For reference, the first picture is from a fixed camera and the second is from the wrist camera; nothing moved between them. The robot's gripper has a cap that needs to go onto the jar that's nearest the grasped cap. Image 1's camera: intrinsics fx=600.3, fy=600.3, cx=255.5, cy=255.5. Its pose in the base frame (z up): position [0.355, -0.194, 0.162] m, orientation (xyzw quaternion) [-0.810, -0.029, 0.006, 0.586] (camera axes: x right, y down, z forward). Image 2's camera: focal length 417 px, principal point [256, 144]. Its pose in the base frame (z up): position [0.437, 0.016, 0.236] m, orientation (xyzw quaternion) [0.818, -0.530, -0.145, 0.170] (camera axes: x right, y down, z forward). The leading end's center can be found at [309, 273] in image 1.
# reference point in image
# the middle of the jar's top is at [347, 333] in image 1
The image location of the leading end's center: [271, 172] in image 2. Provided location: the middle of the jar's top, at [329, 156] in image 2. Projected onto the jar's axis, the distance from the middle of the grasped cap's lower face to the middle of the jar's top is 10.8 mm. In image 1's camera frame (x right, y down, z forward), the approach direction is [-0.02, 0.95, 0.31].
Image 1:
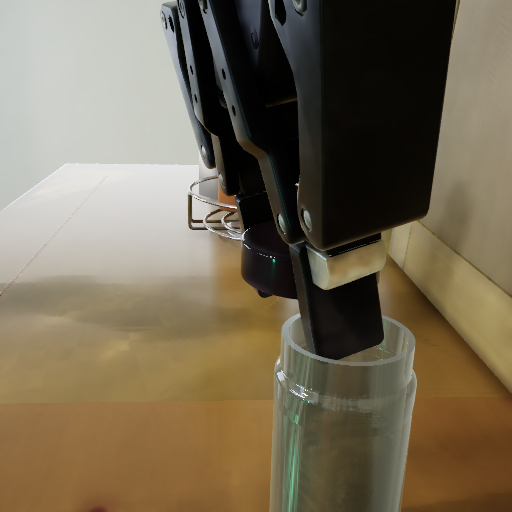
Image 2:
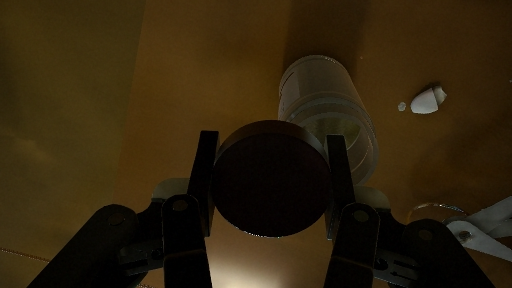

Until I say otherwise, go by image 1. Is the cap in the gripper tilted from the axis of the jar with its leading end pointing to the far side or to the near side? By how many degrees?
Far side, 1°
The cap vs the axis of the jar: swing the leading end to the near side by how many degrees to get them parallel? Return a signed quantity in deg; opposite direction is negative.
1
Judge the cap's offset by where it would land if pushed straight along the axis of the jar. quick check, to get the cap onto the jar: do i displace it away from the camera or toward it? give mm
toward the camera, 19.6 mm
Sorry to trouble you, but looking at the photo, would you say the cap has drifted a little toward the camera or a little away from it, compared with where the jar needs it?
away
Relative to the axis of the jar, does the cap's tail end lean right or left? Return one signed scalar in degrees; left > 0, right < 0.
0
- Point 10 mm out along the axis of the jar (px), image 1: [350, 301]
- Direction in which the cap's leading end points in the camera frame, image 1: [-0.02, 0.94, 0.33]
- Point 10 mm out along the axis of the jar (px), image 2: [332, 169]
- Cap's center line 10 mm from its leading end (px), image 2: [271, 186]
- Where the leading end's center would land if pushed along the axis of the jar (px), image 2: [272, 159]
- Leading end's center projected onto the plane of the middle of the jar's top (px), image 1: [308, 304]
